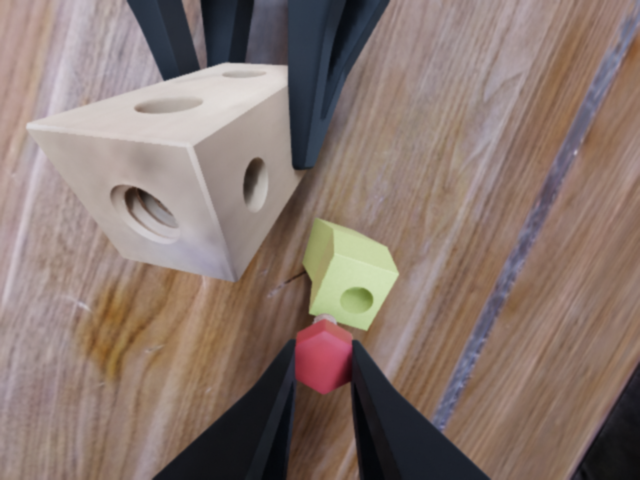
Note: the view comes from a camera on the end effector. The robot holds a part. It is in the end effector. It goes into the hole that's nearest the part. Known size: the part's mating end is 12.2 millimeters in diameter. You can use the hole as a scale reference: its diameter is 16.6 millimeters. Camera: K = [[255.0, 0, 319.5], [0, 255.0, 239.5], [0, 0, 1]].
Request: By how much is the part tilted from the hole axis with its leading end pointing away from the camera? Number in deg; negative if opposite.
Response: +18
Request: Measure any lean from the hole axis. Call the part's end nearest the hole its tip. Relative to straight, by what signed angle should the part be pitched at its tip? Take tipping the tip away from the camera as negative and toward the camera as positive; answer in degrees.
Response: +18°
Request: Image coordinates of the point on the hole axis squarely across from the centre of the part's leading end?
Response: (357, 306)
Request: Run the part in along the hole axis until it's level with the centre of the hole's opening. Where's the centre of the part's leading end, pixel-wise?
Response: (324, 317)
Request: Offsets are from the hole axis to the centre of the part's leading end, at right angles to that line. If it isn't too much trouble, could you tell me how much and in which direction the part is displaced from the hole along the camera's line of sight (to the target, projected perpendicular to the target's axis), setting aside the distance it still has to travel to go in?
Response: 10 mm away from the camera
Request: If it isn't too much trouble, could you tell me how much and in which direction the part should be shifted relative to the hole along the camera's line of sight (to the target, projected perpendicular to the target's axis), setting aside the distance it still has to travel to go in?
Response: 10 mm toward the camera
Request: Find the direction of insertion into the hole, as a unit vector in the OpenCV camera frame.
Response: [0.04, -0.42, 0.91]
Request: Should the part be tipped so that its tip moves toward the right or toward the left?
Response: Its tip should move toward the right.
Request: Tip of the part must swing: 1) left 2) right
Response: 2
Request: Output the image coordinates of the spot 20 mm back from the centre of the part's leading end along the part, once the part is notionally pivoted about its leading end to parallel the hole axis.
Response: (323, 357)
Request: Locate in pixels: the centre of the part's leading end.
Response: (324, 324)
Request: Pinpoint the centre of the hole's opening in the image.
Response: (356, 300)
